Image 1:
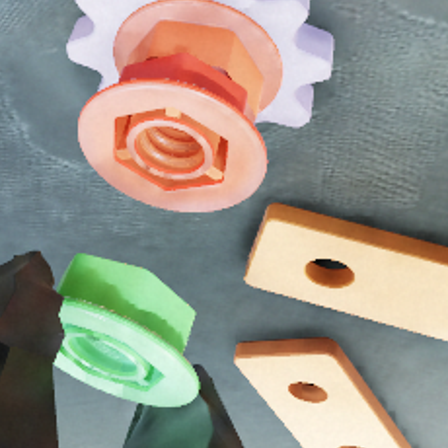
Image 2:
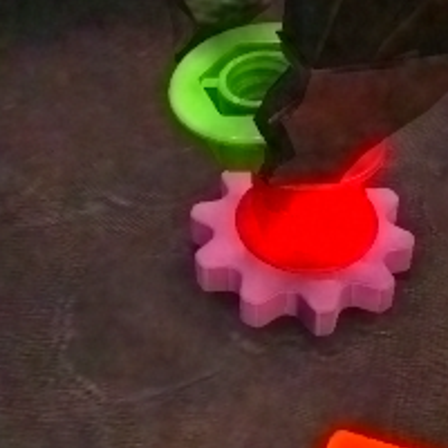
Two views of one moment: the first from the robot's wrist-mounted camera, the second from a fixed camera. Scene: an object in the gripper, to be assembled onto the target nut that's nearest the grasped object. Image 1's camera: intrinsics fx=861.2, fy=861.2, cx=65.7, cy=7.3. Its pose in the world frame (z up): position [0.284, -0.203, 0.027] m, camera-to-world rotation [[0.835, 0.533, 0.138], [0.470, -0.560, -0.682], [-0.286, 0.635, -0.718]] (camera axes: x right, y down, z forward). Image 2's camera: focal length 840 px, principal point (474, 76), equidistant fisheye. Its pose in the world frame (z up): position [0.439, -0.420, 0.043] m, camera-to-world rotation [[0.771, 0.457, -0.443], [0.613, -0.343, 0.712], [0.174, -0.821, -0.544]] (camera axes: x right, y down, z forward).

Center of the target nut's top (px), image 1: (168, 153)
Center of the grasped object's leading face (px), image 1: (126, 294)
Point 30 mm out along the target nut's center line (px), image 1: (129, 298)
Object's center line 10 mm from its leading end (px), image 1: (107, 344)
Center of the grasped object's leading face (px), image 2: (268, 127)
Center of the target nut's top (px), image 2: (311, 134)
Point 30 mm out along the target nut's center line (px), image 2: (321, 18)
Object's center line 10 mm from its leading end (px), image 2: (262, 87)
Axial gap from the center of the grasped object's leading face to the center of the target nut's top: 17 mm
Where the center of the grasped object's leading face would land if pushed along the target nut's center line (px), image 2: (266, 192)
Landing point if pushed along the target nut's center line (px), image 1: (146, 220)
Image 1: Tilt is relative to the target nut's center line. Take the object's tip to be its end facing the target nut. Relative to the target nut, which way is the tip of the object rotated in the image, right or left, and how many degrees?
Right, 6 degrees
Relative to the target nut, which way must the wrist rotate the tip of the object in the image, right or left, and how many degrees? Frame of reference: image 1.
Left, 6 degrees
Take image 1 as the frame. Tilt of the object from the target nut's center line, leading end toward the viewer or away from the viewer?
Toward
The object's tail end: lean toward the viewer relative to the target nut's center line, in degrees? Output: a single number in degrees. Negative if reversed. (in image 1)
-7
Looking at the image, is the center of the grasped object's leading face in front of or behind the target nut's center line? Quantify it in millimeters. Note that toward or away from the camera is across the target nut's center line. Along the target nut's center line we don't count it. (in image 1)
Behind, 22 mm
